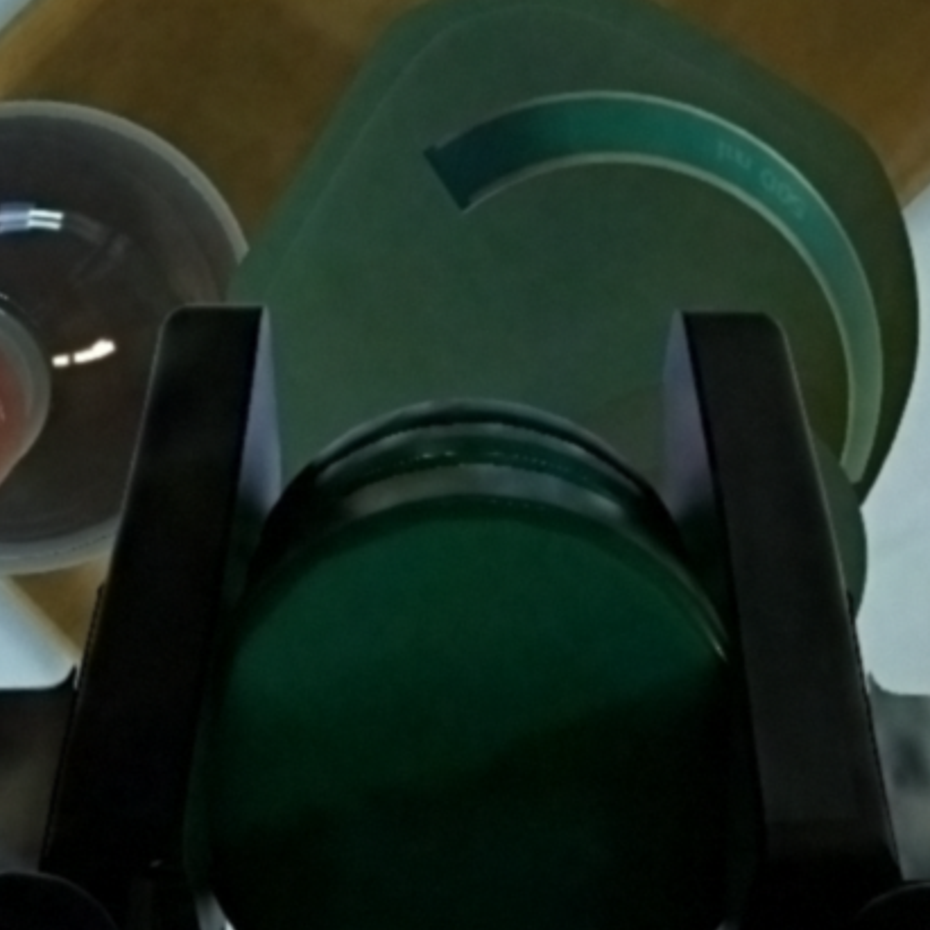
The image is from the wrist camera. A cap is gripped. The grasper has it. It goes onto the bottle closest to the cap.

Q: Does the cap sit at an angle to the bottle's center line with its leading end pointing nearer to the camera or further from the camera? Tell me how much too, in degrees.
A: 0°
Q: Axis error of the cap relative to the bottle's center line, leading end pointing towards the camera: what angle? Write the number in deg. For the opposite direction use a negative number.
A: 0
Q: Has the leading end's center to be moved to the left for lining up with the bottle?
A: no
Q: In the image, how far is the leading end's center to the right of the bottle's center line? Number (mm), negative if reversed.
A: -15.8
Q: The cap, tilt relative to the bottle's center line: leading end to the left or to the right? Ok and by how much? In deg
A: right, 1°
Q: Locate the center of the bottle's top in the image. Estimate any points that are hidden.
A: (688, 559)
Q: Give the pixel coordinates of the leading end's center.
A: (468, 618)
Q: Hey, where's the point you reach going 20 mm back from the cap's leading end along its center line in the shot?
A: (474, 758)
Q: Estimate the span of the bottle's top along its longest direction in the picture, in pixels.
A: 362 px
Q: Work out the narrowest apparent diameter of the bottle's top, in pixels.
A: 350 px
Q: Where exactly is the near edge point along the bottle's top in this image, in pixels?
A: (641, 386)
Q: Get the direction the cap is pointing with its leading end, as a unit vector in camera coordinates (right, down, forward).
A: [0.00, -0.03, 1.00]
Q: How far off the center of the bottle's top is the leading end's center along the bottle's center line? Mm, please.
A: 2.8 mm
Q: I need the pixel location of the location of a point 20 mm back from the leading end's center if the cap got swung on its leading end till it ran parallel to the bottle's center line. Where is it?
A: (479, 760)
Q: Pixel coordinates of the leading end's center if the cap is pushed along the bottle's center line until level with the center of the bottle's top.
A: (467, 602)
